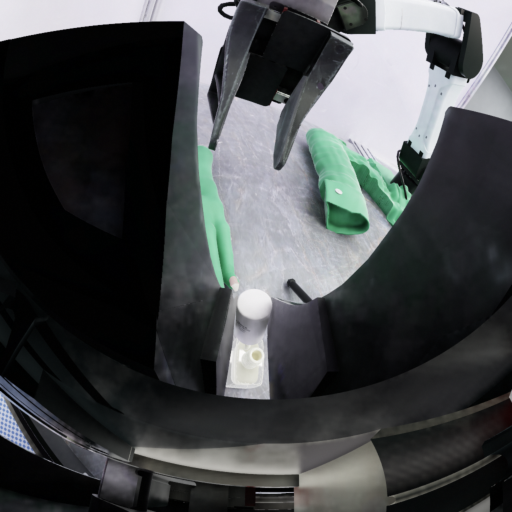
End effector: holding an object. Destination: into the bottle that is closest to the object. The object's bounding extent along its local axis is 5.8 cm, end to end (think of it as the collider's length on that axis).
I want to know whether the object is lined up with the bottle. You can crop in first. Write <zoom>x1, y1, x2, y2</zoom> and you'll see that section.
<zoom>210, 290, 310, 390</zoom>
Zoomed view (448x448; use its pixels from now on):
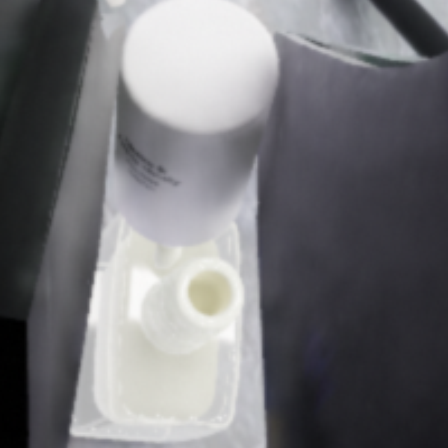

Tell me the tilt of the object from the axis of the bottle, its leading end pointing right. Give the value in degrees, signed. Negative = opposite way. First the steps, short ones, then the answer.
Leading end at (166, 261)
50 mm back along its center line: (193, 98)
If it were straight, that would be at (327, 123)
The difference has a component of 127.2 px left
At about 9.1 px/mm, that's 127.2 / 9.1 = 14.0 mm
Its back end leans asin(14.0 / 50) = 16° that way, so its leading end points right
Answer: +16

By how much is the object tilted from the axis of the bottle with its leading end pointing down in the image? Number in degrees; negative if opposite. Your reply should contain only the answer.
+2

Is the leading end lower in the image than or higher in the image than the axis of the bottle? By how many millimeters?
3.3 mm higher

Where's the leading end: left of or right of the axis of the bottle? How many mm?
7.3 mm left

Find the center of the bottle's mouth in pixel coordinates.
(210, 292)

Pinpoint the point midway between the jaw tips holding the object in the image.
(199, 13)

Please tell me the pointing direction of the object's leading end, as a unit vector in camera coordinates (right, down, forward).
[-0.09, 0.65, 0.76]

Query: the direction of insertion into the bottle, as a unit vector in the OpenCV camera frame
[-0.36, 0.59, 0.73]

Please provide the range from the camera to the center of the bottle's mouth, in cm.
16.3 cm

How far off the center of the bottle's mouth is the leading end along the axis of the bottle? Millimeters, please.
1.7 mm

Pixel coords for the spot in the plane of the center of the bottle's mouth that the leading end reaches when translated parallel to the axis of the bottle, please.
(162, 264)
